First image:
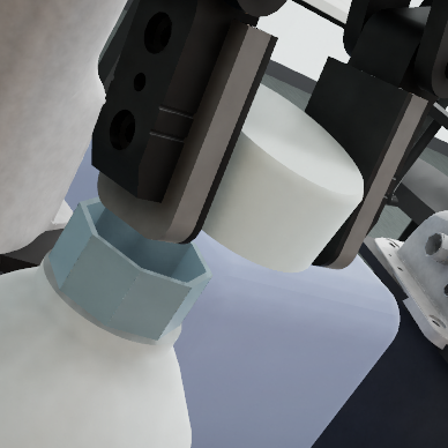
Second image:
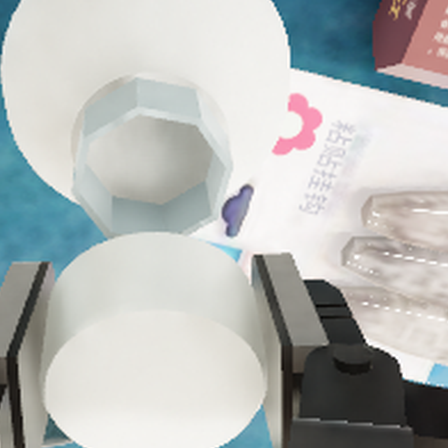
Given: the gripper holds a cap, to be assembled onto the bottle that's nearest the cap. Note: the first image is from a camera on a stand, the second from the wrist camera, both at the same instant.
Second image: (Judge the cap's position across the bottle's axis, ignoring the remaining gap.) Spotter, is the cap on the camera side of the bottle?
No
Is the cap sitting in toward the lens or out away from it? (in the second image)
out
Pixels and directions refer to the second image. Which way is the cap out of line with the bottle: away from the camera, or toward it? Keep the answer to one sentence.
It is out of line away from the camera.
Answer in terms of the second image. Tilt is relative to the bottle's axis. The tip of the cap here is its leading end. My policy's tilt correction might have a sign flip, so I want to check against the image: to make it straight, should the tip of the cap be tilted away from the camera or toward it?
The tip should be tilted away from the camera.
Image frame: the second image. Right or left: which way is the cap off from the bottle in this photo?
It's off to the left.
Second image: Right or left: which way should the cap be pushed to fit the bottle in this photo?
It should be pushed to the right.
